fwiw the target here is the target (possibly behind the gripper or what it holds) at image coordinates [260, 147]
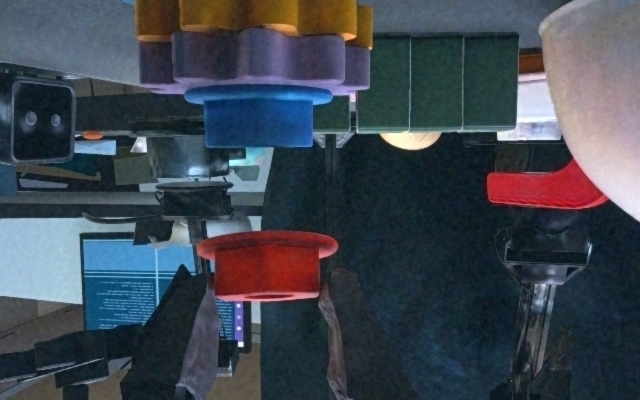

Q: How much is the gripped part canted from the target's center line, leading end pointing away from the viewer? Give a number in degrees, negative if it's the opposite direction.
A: +21
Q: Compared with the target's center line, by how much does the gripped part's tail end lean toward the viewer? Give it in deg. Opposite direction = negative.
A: +21
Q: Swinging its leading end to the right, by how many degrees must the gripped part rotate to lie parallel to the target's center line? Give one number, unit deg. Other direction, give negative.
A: 0
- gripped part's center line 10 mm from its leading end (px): (269,284)
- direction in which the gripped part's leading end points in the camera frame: [-0.04, -0.96, 0.26]
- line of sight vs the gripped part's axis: 80°
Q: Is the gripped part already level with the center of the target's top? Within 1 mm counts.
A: no
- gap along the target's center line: 23.9 mm
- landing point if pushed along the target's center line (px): (266,147)
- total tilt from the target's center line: 22°
